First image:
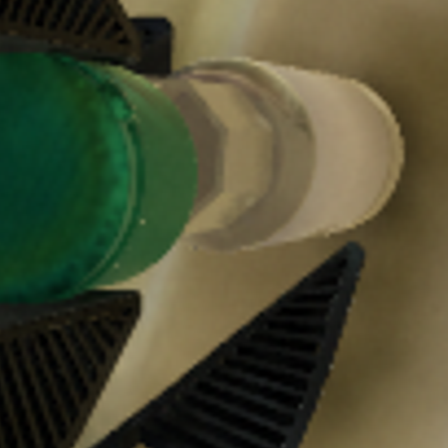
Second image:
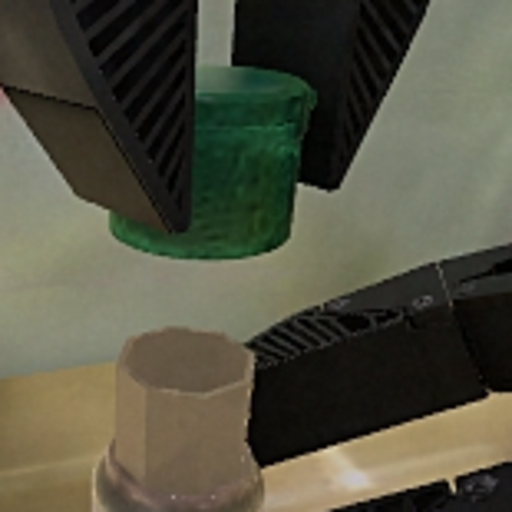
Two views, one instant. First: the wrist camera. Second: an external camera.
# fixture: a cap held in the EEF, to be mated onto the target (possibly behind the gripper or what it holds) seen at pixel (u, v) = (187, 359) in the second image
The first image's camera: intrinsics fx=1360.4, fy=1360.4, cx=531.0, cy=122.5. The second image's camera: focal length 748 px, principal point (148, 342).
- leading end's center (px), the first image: (91, 175)
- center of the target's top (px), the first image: (150, 154)
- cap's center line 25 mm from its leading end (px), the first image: (5, 178)
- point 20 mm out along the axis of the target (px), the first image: (93, 154)
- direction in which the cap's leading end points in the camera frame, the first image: [0.13, 0.02, 0.99]
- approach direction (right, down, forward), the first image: [0.16, 0.02, 0.99]
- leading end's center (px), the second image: (199, 228)
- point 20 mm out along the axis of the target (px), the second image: (193, 263)
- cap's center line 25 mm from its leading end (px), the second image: (206, 84)
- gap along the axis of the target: 25.5 mm
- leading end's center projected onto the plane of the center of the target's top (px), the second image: (190, 349)
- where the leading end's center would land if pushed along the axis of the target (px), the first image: (164, 173)
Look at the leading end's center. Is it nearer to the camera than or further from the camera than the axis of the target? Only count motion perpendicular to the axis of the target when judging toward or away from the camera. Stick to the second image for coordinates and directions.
further
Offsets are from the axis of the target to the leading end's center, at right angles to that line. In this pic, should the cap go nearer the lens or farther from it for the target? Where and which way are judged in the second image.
Nearer
